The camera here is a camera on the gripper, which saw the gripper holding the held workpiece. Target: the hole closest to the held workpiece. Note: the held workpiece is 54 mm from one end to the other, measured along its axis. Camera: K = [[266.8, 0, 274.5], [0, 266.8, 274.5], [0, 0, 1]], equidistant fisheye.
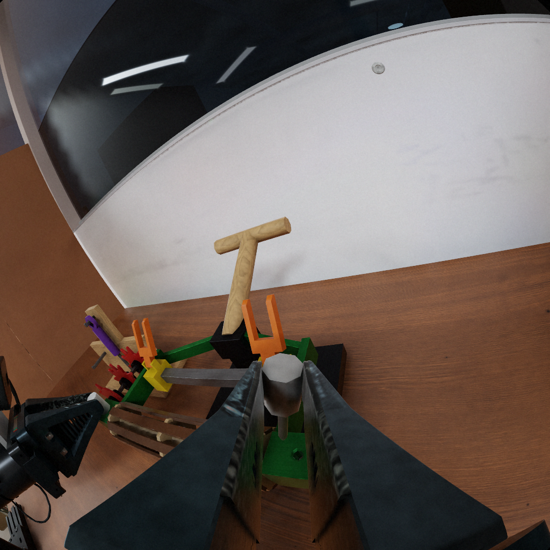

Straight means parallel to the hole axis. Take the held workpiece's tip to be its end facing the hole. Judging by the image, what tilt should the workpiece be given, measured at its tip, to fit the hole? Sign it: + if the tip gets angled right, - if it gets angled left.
23°
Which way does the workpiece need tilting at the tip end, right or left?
Right
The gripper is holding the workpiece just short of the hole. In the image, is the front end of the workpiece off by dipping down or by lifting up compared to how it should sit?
down
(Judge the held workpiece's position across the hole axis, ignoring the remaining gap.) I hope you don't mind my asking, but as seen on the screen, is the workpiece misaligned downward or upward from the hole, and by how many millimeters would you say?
Upward, 1.6 mm
